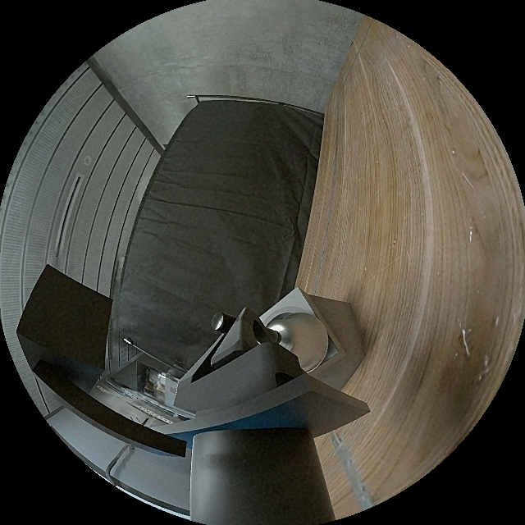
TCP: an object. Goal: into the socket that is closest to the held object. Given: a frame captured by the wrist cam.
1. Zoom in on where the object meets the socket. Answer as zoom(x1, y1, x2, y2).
zoom(190, 260, 390, 460)
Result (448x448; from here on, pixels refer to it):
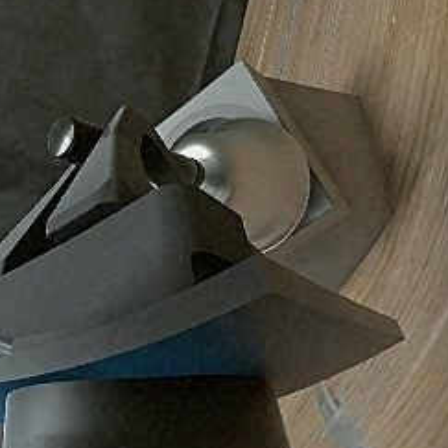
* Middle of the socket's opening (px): (210,180)
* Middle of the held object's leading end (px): (240,186)
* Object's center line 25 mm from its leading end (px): (218,182)
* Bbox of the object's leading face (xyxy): [178, 117, 310, 257]
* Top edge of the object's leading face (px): (261,118)
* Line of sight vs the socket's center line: 35 deg
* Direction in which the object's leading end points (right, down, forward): [0.57, 0.45, 0.69]
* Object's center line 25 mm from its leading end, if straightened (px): (215,178)
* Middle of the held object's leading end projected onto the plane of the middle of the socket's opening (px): (245,188)
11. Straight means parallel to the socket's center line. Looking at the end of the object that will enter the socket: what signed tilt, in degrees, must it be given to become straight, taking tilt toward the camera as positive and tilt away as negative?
5°
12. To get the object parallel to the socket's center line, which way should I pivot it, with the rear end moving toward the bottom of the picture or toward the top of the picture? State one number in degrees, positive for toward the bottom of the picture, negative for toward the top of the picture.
-2
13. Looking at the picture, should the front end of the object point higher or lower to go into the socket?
lower
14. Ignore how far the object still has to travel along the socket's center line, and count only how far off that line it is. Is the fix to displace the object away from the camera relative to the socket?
Yes
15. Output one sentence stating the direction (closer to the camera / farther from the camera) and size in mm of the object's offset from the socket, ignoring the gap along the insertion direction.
The object is 24.3 mm closer to the camera.
